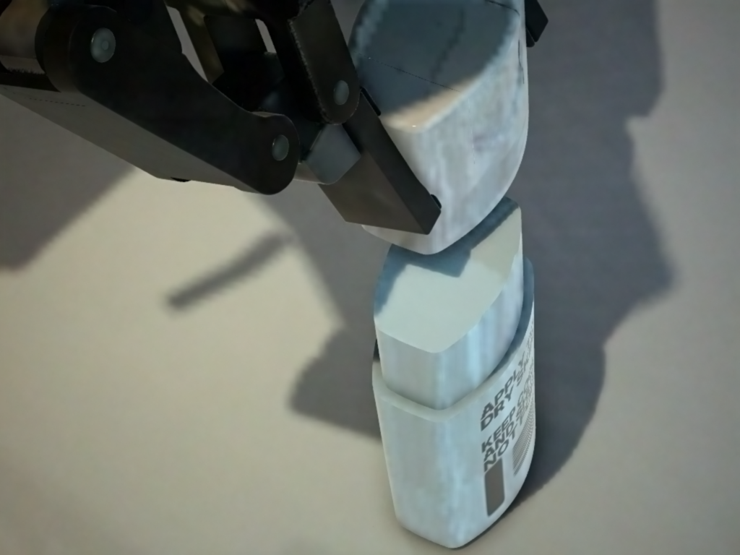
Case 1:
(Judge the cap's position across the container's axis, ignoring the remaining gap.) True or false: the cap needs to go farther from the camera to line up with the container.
False
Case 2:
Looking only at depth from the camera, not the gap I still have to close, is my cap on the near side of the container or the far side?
It's on the far side.
